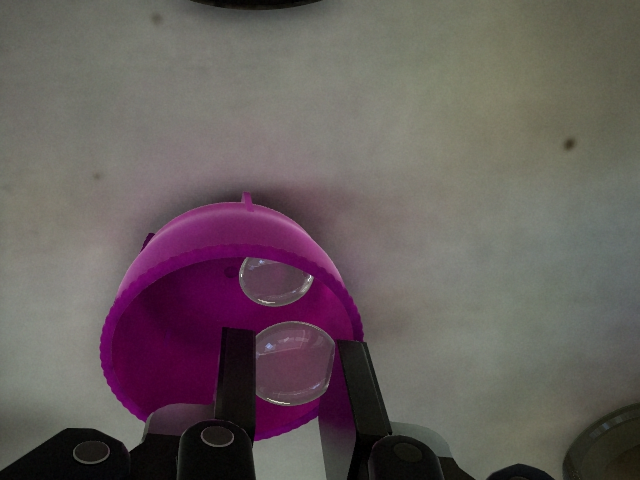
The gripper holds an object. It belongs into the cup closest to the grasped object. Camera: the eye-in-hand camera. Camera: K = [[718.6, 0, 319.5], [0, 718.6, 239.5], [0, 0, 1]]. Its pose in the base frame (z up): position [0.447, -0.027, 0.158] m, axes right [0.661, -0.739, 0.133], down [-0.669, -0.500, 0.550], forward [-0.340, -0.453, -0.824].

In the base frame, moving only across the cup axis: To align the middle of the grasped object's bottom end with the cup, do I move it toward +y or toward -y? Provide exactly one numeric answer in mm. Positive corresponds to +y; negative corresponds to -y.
9
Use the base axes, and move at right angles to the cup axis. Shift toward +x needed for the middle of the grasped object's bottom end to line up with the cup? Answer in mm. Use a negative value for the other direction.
-8
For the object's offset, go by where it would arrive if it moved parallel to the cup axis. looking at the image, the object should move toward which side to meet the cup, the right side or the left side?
the left side
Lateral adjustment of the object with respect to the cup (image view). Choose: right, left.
Left
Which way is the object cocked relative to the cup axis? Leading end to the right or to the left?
Right
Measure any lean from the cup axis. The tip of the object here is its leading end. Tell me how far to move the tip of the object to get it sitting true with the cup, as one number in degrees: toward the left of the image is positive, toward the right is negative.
2°
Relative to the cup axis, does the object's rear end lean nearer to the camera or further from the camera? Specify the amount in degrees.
Nearer, 11 deg
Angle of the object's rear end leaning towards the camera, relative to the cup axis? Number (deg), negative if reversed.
11
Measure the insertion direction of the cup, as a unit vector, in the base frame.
[0.00, 0.00, -1.00]
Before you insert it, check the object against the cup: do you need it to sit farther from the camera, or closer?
Closer
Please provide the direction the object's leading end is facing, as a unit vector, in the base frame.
[-0.12, -0.16, -0.98]
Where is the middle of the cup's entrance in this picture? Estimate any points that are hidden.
(235, 356)
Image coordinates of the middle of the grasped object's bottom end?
(290, 358)
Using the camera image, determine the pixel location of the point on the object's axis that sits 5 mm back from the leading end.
(291, 370)
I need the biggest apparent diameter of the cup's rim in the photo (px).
243 px
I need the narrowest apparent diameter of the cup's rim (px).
180 px
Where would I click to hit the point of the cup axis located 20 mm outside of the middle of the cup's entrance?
(238, 423)
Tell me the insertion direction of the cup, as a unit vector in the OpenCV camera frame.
[-0.13, -0.55, 0.82]
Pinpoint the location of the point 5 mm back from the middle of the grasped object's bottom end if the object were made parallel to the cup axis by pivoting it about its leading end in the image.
(293, 373)
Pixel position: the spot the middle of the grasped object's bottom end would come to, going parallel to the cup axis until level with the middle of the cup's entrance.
(289, 352)
